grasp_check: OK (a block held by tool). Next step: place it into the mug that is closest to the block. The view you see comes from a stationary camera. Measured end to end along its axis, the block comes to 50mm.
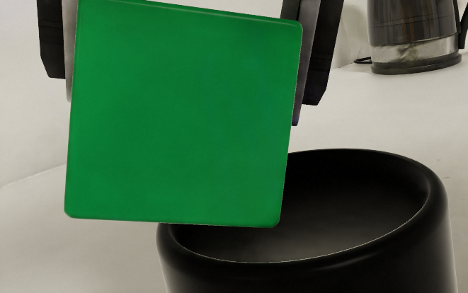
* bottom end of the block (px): (177, 195)
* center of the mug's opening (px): (295, 192)
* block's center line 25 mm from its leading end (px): (185, 108)
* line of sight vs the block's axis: 74°
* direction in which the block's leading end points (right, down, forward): [-0.11, 0.99, 0.11]
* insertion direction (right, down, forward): [0.17, 0.96, 0.23]
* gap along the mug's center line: 8.9 mm
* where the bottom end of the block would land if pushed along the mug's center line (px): (183, 224)
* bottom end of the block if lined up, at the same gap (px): (291, 165)
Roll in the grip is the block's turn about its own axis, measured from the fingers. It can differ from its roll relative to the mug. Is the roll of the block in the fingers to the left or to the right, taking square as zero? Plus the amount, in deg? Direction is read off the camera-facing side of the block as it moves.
right, 1°
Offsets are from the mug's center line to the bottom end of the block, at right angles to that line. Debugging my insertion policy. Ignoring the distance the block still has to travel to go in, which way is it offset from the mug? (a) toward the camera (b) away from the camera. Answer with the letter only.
a
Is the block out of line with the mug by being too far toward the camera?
Yes
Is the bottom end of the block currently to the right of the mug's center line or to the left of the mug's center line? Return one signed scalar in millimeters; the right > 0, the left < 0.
-34.3
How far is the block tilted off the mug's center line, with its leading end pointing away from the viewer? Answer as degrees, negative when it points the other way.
-5
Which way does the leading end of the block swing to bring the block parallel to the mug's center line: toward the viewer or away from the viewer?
away
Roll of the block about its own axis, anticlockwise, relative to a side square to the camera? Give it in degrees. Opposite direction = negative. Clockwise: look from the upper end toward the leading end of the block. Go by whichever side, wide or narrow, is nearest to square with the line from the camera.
1
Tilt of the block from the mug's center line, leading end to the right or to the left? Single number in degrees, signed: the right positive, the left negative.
-17
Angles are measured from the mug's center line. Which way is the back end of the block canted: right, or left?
It's canted right.
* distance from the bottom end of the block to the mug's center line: 34.7 mm
